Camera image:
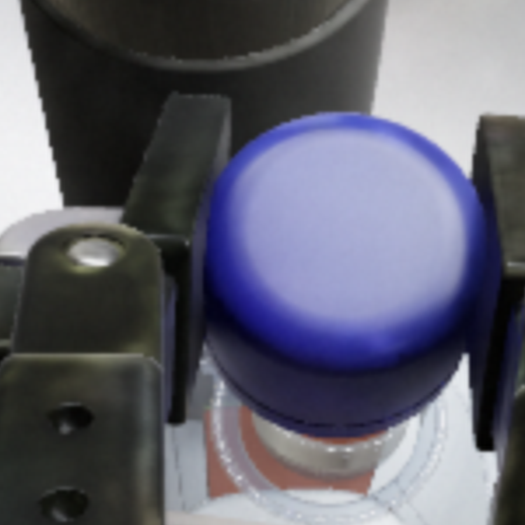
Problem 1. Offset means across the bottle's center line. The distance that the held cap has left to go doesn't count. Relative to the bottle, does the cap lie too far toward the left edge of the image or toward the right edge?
It lies too far toward the left edge.
